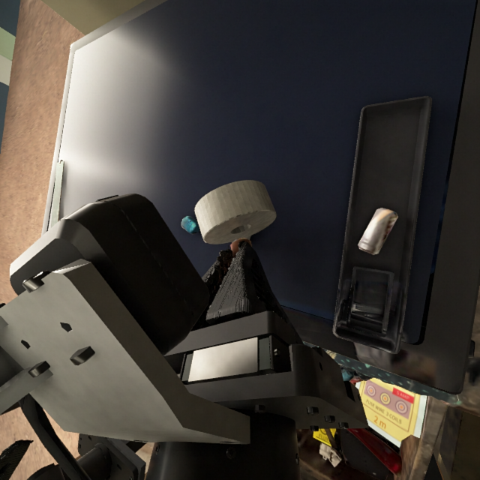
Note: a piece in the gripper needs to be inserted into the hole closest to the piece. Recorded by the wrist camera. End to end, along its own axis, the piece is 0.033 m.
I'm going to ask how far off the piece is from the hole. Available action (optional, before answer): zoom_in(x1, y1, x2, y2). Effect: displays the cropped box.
zoom_in(190, 180, 290, 280)
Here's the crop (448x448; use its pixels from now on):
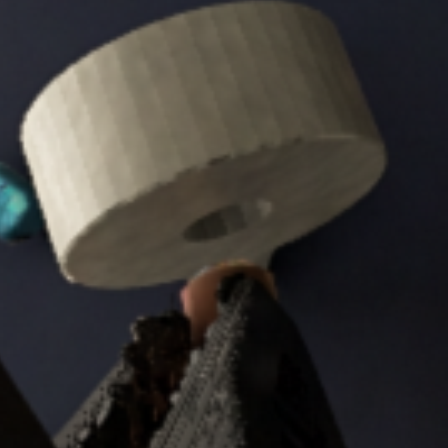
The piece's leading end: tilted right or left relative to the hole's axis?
Right
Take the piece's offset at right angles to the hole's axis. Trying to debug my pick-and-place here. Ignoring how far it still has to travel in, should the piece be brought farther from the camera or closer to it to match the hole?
Farther
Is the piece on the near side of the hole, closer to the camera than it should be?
Yes
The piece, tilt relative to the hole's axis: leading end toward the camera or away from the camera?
Away
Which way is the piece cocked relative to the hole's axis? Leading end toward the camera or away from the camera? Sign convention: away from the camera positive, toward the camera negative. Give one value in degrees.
9
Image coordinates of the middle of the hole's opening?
[227, 221]
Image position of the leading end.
[224, 274]
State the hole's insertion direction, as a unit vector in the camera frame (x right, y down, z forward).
[-0.32, -0.91, 0.25]
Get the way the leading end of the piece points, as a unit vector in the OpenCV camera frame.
[-0.20, -0.90, 0.39]
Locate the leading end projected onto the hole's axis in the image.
[245, 272]
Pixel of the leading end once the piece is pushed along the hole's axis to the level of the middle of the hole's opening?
[206, 221]
